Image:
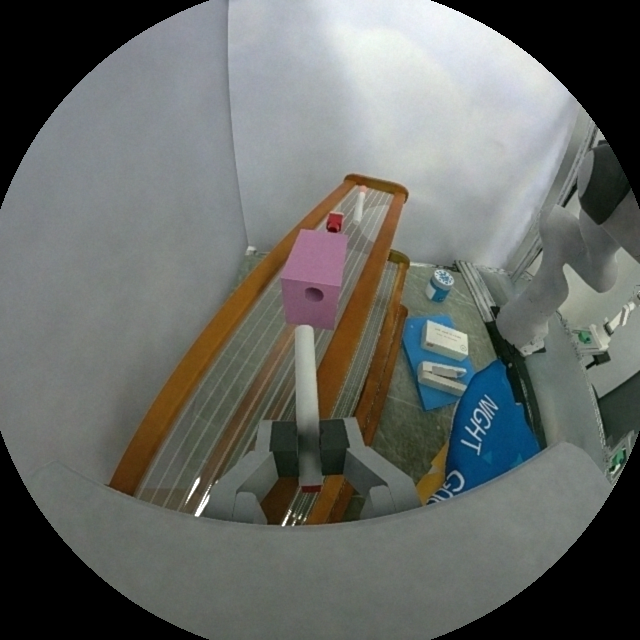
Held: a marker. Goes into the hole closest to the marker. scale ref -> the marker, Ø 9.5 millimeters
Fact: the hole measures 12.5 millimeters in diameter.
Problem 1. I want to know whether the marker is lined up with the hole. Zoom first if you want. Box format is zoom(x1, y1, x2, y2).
zoom(230, 270, 390, 430)
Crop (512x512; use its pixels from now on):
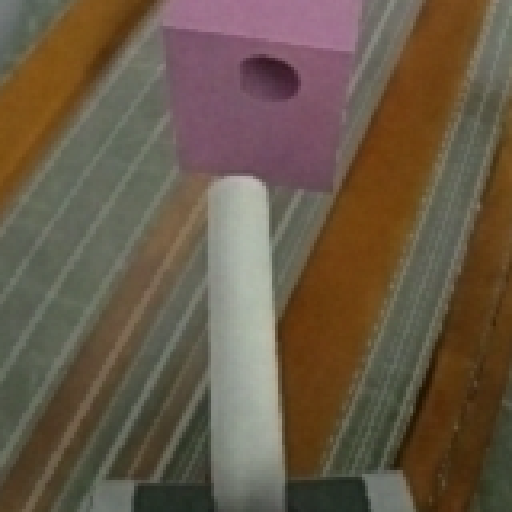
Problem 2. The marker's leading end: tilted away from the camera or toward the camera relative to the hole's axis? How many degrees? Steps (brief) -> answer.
If it were straight, the marker would be seen about 57° from end-on
It's seen about 54° from end-on
Its rear end leans 57 - 54 = 3° toward the camera, so its leading end points away from the camera
Answer: away, 3 degrees
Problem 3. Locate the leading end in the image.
(237, 193)
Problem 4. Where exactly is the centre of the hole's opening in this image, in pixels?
(267, 79)
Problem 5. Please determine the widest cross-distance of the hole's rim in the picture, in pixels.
68 px
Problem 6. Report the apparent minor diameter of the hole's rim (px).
45 px
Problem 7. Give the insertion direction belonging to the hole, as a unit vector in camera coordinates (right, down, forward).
[0.16, -0.79, 0.60]
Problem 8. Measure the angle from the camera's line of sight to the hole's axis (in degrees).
48 degrees
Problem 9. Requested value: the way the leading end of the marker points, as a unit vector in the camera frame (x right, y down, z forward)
[-0.06, -0.78, 0.62]
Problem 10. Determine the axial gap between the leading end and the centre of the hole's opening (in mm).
26.0 mm
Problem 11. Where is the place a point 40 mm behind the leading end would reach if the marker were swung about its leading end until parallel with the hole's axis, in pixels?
(182, 424)
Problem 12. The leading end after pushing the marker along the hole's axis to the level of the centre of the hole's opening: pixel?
(266, 79)
